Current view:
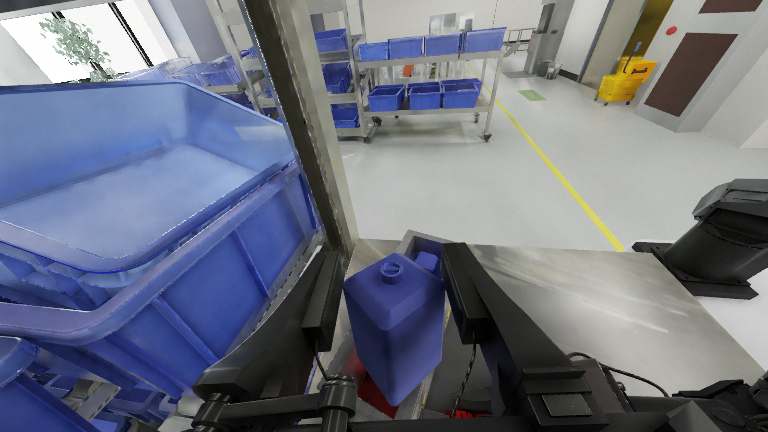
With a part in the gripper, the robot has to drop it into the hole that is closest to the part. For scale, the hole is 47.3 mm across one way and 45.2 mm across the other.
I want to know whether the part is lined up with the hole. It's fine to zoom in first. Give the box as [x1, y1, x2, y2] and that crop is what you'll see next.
[280, 202, 510, 432]
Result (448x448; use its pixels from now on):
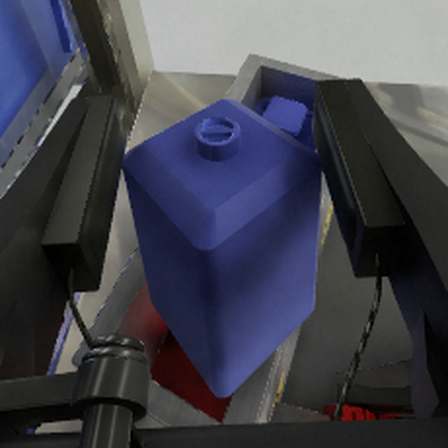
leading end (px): (230,301)
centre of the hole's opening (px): (192,313)
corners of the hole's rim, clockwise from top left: (171,230), (272,278), (221,424), (106,350)
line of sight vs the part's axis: 31°
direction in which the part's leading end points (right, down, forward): [0.08, 0.89, 0.45]
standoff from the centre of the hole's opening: 10 mm
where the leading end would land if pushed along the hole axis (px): (231,310)
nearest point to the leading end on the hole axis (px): (190,303)
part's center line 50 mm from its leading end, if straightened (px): (223,236)
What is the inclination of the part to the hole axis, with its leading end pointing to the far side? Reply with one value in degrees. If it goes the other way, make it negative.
-13
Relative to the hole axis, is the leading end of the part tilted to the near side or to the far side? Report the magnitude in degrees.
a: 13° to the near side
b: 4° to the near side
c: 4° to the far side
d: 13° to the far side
a
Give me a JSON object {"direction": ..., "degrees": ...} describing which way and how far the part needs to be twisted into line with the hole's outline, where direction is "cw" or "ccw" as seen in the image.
{"direction": "ccw", "degrees": 25}
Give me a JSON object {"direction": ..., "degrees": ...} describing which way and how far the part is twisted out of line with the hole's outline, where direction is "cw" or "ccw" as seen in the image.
{"direction": "cw", "degrees": 25}
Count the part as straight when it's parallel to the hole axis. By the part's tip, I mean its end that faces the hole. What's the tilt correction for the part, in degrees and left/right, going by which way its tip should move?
3° right
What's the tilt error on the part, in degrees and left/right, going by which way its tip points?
3° left
